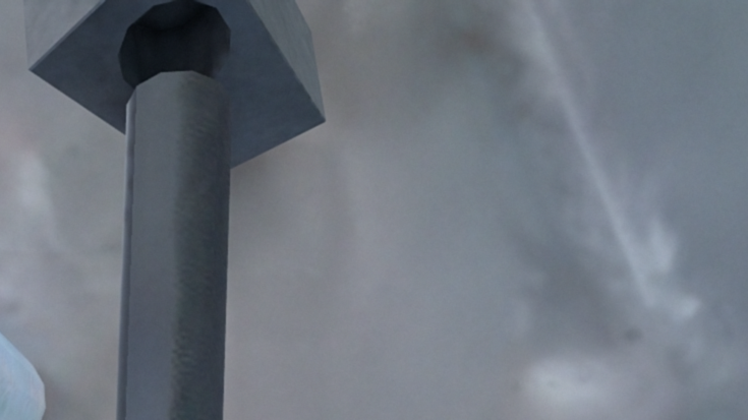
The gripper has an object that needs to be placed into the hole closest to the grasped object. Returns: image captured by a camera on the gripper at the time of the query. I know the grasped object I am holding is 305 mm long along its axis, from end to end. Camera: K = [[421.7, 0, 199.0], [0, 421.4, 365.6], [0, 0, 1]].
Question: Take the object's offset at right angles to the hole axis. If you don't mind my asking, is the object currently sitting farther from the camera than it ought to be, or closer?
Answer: farther
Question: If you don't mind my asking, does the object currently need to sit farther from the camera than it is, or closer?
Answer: closer
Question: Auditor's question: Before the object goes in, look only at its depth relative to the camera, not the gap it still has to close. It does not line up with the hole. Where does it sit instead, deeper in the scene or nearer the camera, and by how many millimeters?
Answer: Deeper in the scene, 4.2 mm
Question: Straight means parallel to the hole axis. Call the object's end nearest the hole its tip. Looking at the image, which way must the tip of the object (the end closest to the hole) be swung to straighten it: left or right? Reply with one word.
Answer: left
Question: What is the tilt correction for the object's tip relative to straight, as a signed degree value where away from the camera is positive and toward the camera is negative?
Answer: +2.6°
